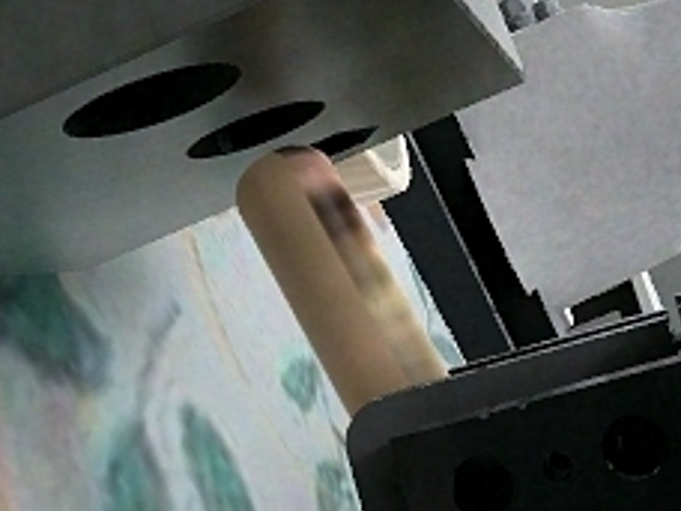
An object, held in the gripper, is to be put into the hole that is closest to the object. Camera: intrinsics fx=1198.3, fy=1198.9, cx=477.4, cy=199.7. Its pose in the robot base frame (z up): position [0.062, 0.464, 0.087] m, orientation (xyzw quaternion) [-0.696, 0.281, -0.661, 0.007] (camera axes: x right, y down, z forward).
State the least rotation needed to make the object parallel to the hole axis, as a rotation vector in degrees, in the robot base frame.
[7, -4, 0]

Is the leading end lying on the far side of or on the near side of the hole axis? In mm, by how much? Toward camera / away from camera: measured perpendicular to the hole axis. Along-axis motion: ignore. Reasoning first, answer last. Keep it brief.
Leading end at (268, 157), hole at (256, 130)
Gap along the axis ≈ 2.8 mm
Pushed straight in, it lands at (260, 136)
Its miss has a component of 7.8 px to the far side
Scale that way ≈ 1.73 px/mm
Offset = 7.8 / 1.73 = 4.5 mm
=> far side, 4.5 mm

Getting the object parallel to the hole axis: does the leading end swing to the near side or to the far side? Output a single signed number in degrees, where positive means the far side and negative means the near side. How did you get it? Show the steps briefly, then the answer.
If it were straight, the object would be seen about 79° from end-on
It's seen about 77° from end-on
Its back end leans 79 - 77 = 2° to the near side, so its leading end points to the far side
=> -2

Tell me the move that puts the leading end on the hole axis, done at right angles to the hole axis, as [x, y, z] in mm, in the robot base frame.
[-3.9, 2.0, 1.0]

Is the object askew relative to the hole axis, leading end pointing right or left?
left

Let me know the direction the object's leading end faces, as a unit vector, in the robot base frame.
[0.45, 0.88, -0.14]
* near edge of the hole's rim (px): (250, 114)
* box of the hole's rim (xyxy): [186, 100, 325, 158]
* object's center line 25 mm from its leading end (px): (367, 336)
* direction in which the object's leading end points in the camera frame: [-0.49, -0.86, 0.12]
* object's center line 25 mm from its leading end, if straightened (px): (342, 348)
